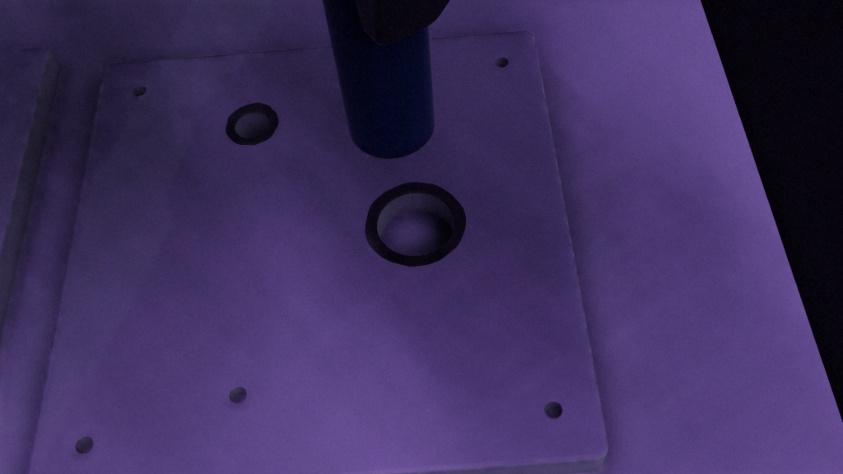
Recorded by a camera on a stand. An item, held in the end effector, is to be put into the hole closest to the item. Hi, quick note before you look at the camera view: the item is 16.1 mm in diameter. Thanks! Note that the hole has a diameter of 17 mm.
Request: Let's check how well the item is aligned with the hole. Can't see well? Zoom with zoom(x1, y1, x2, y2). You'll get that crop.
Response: zoom(260, 0, 560, 300)
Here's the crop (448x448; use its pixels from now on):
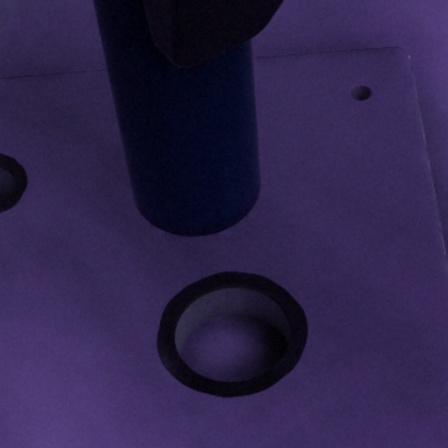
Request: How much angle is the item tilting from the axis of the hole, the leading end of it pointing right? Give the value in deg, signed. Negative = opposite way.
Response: 0.5
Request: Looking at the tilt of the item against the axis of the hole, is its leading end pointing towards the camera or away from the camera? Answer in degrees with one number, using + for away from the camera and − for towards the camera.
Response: 0.9
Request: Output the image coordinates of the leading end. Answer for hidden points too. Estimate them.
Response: [196, 187]
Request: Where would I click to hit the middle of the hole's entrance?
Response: [232, 331]
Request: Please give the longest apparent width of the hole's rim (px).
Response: 117 px
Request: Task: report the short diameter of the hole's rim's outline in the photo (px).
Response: 97 px
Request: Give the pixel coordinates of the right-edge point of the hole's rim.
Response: [290, 325]
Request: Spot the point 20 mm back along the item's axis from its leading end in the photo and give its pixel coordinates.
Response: [181, 74]
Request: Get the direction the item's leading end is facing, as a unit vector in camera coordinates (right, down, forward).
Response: [0.06, 0.52, 0.85]
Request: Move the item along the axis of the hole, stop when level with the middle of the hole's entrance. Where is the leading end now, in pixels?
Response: [214, 331]
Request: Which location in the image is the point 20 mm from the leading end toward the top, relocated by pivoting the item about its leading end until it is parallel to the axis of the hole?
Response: [182, 72]
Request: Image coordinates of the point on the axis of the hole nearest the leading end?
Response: [217, 187]
